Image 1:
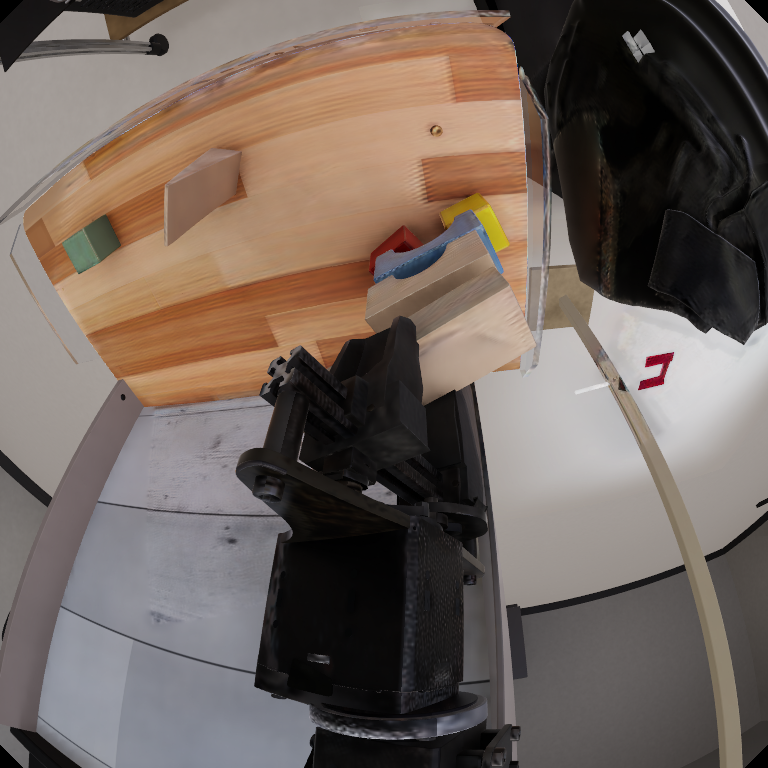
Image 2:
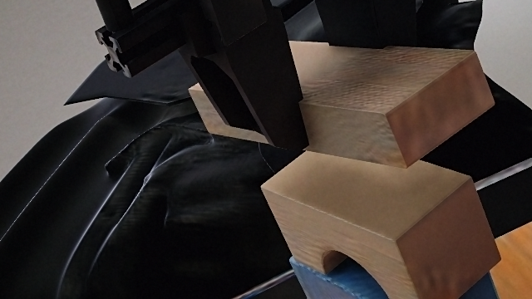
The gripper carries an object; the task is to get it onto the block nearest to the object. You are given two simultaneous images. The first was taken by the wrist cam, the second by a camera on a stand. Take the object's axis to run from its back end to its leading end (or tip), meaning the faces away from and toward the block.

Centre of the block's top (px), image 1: (440, 312)
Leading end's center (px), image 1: (403, 358)
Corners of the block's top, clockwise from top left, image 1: (363, 320), (489, 252), (516, 306), (399, 363)
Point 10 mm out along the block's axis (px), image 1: (443, 325)
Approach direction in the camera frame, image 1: [0.02, -0.69, 0.72]
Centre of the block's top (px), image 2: (359, 180)
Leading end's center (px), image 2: (338, 120)
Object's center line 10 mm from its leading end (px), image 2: (323, 86)
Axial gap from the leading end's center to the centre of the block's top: 29.4 mm
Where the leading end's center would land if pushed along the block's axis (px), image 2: (375, 210)
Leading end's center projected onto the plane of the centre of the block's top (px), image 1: (401, 315)
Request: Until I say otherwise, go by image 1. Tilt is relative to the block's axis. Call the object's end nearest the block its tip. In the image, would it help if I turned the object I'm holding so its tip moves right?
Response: Yes
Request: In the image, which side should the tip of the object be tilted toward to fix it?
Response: Right
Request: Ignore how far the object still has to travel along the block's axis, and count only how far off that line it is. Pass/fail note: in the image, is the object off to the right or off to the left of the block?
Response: Off to the left
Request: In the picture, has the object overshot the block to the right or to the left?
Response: It has overshot to the left.
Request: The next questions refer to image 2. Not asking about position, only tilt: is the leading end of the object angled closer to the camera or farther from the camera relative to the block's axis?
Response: Closer
